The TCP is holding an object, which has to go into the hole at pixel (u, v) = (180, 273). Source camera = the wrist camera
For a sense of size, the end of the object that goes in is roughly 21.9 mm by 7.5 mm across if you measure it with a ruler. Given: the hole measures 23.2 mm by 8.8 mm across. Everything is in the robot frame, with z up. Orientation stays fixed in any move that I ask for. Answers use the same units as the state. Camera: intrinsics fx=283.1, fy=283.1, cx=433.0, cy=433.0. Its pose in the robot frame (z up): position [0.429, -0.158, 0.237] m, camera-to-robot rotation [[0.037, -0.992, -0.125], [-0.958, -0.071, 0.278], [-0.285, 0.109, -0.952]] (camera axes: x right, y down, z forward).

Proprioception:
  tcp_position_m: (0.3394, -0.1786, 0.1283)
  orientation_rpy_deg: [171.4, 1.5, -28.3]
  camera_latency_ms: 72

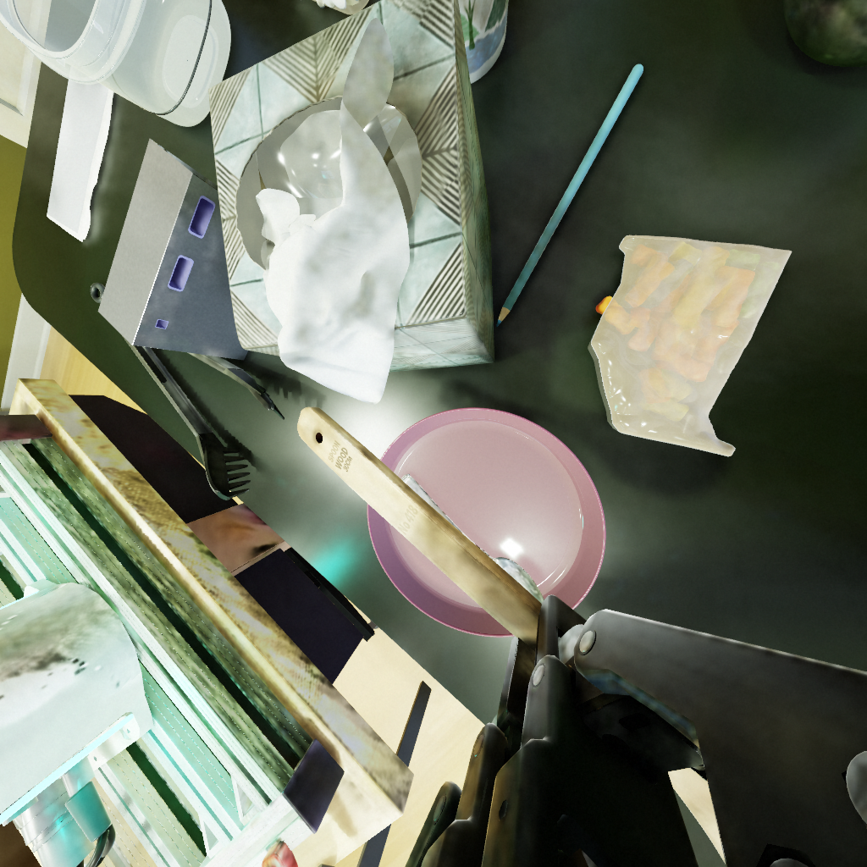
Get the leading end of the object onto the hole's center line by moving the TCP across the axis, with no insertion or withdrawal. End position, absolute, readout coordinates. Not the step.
(0.3445, -0.1823, 0.1091)
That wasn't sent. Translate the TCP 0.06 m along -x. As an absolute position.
(0.2794, -0.1786, 0.1283)
